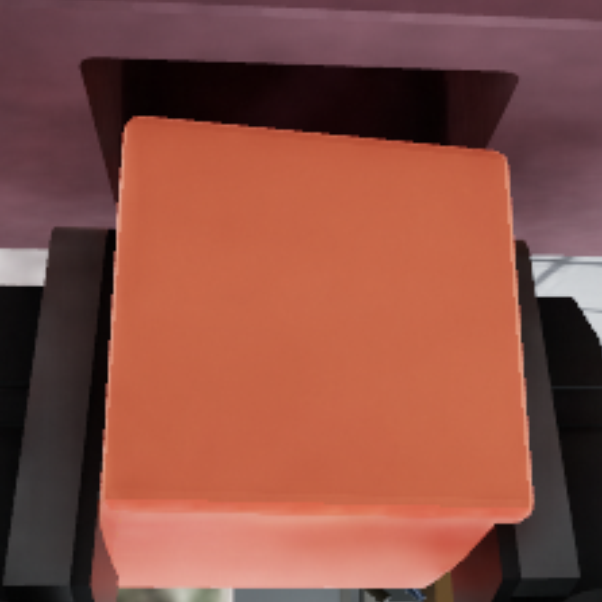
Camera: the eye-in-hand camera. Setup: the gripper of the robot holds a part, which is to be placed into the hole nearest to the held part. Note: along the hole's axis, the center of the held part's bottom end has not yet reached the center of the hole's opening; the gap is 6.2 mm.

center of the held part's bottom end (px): (294, 216)
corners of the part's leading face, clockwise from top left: (125, 108), (511, 147), (416, 294), (112, 274)
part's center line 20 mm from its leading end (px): (294, 401)
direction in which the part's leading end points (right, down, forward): [-0.04, -0.92, 0.38]
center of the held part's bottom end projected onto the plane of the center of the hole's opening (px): (293, 161)

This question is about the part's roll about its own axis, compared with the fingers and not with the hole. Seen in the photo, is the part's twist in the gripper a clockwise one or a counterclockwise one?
It's a clockwise twist.

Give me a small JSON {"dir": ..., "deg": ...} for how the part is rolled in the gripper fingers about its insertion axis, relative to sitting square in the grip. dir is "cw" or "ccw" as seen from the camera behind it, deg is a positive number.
{"dir": "cw", "deg": 6.3}

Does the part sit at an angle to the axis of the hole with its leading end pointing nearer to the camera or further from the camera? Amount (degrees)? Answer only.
6.3 degrees further

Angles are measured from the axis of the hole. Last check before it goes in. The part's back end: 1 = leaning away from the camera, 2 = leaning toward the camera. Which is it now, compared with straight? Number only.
2

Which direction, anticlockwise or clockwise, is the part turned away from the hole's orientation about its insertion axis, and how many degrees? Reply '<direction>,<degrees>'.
clockwise,6.8

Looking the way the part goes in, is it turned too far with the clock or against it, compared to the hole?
With it

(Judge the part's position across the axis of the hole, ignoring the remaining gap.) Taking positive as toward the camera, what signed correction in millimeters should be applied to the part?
+2 mm

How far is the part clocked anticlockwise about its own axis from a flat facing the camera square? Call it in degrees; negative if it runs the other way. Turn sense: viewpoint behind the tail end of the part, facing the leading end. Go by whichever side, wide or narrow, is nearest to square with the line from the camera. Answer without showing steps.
-9.3

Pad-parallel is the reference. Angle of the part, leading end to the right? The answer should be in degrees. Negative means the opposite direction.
0.1
